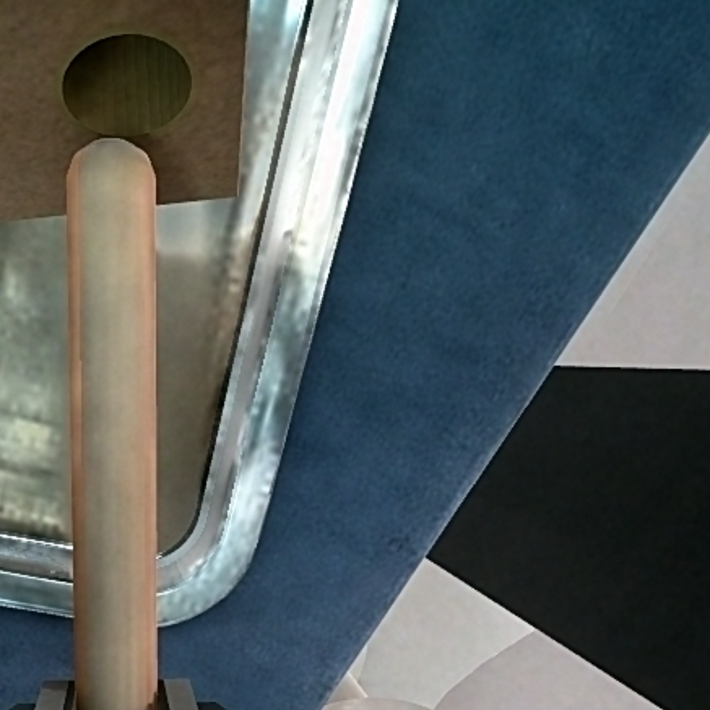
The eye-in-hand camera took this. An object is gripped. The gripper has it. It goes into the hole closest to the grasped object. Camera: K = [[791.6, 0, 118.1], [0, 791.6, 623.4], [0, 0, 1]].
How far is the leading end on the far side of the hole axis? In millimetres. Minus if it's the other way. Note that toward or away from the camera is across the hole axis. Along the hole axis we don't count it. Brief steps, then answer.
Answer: Leading end at x=110, y=148, hole at x=126, y=89
Gap along the axis ≈ 4.9 mm
Pushed straight in, it lands at x=109, y=122
Its miss has a component of 32.1 px farther from the camera
Scale that way ≈ 4.46 px/mm
Offset = 32.1 / 4.46 = 7.2 mm
Answer: 7.2

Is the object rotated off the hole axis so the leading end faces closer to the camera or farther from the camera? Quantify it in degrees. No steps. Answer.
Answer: Closer, 14°

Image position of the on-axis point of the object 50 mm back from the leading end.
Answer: x=113, y=440

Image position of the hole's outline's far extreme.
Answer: x=128, y=136

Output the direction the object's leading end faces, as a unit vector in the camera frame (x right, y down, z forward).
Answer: [-0.01, -0.99, -0.13]

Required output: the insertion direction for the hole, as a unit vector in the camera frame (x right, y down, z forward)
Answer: [-0.04, -0.99, 0.11]

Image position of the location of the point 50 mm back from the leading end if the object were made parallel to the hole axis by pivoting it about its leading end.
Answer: x=121, y=424

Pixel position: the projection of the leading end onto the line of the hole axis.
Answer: x=128, y=116
